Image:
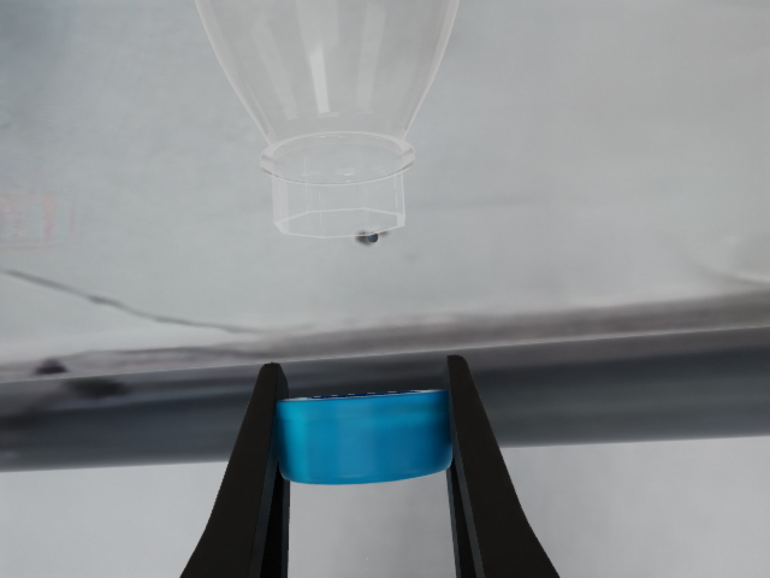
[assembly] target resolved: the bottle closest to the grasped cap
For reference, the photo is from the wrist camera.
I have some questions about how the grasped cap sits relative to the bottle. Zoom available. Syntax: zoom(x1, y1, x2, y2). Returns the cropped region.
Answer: zoom(150, 160, 540, 550)
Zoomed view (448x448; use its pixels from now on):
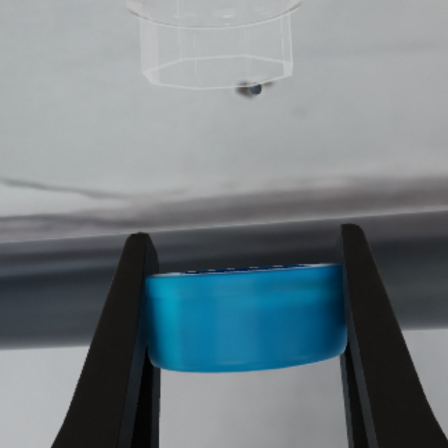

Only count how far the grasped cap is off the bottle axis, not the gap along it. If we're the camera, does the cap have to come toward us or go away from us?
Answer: away from us

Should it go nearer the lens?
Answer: No

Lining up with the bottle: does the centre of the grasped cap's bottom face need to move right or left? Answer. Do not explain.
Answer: Left

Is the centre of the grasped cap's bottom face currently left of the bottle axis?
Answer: No
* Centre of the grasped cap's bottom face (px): (243, 269)
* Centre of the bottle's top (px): (219, 73)
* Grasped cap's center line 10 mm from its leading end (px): (247, 331)
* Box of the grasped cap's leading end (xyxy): [143, 263, 343, 276]
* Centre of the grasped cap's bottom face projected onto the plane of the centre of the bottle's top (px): (232, 69)
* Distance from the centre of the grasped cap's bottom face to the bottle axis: 3.6 mm
